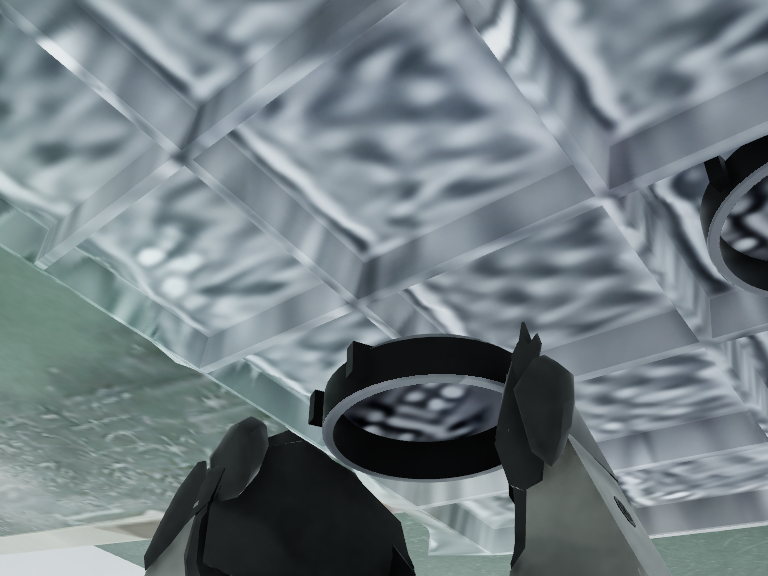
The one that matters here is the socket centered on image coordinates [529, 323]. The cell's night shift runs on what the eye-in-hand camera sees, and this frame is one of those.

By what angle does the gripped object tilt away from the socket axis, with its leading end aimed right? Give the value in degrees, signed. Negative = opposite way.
-8

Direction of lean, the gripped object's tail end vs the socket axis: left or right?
Right

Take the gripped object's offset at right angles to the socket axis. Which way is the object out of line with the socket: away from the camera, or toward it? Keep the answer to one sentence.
It is out of line toward the camera.

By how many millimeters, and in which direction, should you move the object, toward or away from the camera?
11.3 mm away from the camera

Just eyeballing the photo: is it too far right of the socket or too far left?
It's too far left.

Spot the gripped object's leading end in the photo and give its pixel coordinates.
(430, 388)

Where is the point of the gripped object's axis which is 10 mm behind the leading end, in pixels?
(432, 428)

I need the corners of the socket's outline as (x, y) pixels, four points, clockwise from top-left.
(364, 305), (602, 204), (700, 341), (480, 402)

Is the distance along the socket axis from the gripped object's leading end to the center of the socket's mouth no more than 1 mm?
No

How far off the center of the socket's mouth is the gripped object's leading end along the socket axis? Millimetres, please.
28.4 mm

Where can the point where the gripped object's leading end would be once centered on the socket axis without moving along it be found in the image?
(530, 420)

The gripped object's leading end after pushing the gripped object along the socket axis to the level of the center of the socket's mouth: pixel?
(439, 291)
